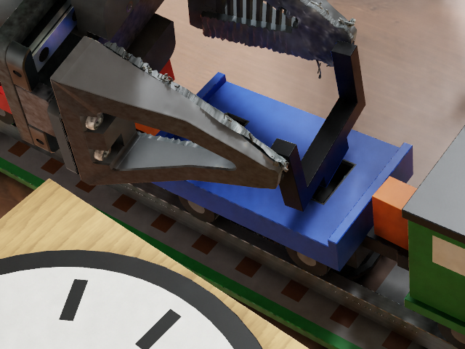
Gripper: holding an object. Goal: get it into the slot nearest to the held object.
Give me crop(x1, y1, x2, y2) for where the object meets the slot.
crop(240, 20, 450, 230)
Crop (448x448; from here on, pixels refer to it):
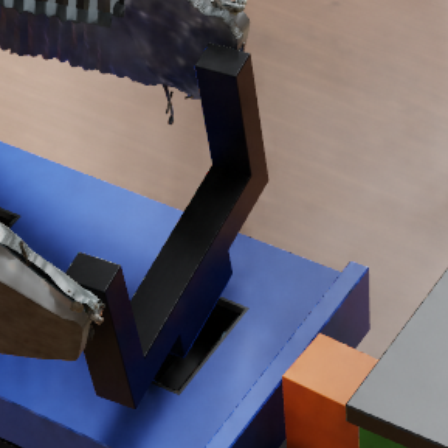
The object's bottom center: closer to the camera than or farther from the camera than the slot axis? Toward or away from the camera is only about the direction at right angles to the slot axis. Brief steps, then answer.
Bottom at (191, 314), slot at (186, 339)
Gap along the axis ≈ 3.9 mm
Pushed straight in, it lands at (192, 329)
Its miss has a component of 9.3 px farther from the camera
Scale that way ≈ 4.05 px/mm
Offset = 9.3 / 4.05 = 2.3 mm
Final answer: farther
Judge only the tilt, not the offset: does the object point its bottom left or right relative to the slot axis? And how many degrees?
right, 3°
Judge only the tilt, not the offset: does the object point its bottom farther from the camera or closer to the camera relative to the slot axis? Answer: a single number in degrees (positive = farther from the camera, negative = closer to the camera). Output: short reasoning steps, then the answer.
If it were straight, the object would be seen about 43° from end-on
It's seen about 37° from end-on
Its upper end leans 43 - 37 = 6° closer to the camera, so its bottom points farther from the camera
Final answer: 6
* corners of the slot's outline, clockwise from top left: (196, 291), (241, 310), (177, 389), (131, 369)
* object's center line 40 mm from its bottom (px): (161, 173)
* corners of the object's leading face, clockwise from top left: (196, 269), (232, 280), (185, 362), (149, 349)
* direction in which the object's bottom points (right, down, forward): [0.20, 0.58, 0.79]
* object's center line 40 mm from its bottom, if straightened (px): (173, 152)
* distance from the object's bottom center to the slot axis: 2.6 mm
